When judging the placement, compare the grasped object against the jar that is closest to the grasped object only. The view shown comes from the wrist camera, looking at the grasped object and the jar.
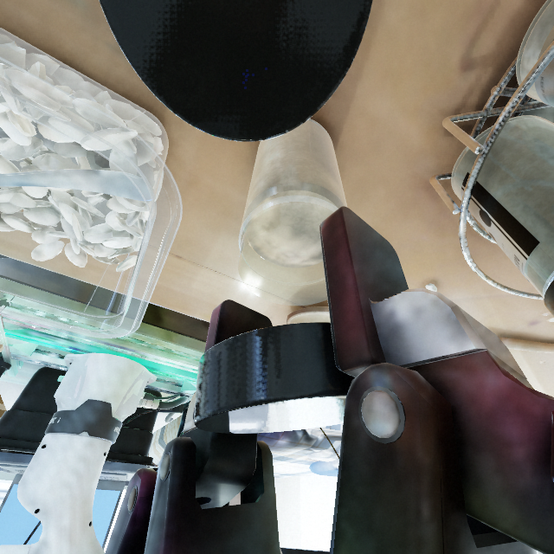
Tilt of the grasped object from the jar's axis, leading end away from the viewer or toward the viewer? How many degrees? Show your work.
If it were straight, the grasped object would be seen about 66° from end-on
It's seen about 73° from end-on
Its tail end leans 73 - 66 = 7° away from the viewer, so its leading end points toward the viewer
Answer: 7° toward

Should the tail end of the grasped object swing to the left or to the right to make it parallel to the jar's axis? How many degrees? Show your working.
Leading end at (292, 362)
10 mm back along its center line: (297, 406)
If it were straight, that would be at (291, 405)
The difference has a component of 5.6 px to the right
At about 4.5 px/mm, that's 5.6 / 4.5 = 1.2 mm
Its tail end leans asin(1.2 / 10) = 7° that way, so its leading end points to the left
Answer: 7° left

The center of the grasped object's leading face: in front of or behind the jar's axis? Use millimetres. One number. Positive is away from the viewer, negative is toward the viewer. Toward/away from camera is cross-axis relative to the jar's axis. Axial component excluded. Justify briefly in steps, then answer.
Leading end at (292, 362), jar at (295, 272)
Gap along the axis ≈ 33.3 mm
Pushed straight on, it lands at (292, 266)
Its miss has a component of 6.3 px toward the viewer
Scale that way ≈ 2.07 px/mm
Offset = 6.3 / 2.07 = 3.0 mm
Answer: -3.0
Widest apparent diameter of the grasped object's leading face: 187 px
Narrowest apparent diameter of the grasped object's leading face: 61 px
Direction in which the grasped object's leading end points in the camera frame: [-0.09, -0.81, 0.58]
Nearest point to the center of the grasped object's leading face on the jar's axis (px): (296, 367)
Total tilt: 10°
